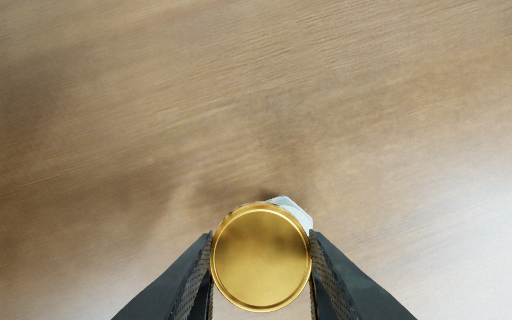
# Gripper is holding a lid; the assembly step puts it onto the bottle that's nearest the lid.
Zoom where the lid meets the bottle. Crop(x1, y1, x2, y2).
crop(160, 120, 360, 320)
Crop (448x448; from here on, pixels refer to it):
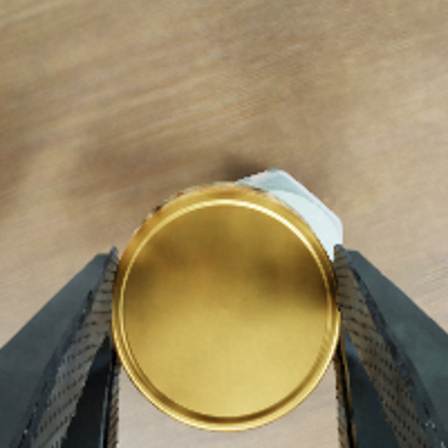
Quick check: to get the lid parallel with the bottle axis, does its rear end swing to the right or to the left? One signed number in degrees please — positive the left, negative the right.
1
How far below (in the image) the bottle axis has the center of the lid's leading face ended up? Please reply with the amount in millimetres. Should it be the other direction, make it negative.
-1.1
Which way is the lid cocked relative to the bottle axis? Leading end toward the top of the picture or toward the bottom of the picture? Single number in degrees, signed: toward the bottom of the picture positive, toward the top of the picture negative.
0
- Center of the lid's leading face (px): (224, 290)
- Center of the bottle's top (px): (275, 259)
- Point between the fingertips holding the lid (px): (226, 279)
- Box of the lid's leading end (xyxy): [117, 181, 332, 404]
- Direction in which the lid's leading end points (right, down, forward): [0.01, 0.12, 0.99]
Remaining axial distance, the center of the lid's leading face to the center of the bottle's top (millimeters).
Hard to tell from nearly end-on: roughly 27 to 42 mm. A look from the side would help.
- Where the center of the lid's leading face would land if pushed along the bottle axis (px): (225, 255)
